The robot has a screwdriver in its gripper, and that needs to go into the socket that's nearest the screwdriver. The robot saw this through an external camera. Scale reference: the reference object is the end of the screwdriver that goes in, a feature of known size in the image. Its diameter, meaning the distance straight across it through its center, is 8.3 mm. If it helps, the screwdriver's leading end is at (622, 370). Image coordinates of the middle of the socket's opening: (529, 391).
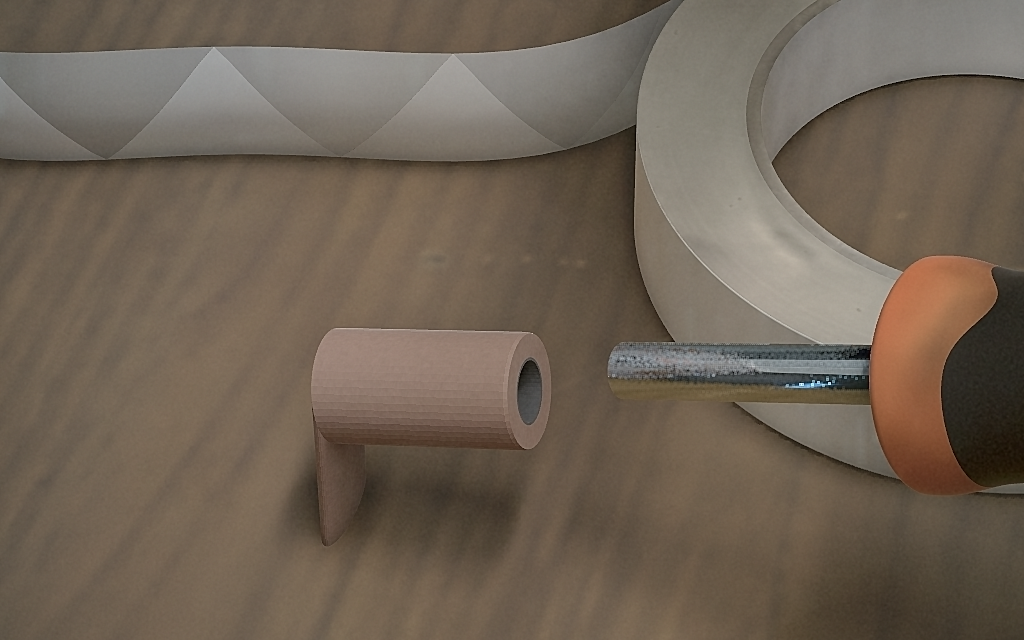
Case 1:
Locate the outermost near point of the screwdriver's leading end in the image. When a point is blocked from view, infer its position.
(606, 370)
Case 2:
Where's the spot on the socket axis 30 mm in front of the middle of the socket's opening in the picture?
(725, 396)
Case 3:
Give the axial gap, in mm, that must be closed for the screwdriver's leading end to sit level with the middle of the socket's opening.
12 mm
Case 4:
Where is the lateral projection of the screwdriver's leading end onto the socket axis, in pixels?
(608, 393)
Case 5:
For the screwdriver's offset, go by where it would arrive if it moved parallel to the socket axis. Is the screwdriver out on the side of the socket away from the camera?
Yes
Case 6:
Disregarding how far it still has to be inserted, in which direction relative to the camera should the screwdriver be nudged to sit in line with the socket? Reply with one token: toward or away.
toward
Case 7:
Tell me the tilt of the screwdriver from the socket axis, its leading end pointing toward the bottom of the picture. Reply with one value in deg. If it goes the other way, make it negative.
0.4
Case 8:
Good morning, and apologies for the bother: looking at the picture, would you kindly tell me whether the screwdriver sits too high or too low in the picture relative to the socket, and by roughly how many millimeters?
Too high, by 3 mm
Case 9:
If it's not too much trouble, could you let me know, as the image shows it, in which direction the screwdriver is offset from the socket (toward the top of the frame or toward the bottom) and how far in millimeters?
Toward the top of the frame, 3 mm
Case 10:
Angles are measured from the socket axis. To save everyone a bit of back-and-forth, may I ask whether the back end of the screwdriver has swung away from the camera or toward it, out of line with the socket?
Toward
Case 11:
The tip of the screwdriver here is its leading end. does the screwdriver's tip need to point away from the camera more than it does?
no
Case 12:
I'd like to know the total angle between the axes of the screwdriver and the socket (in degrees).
13.1°
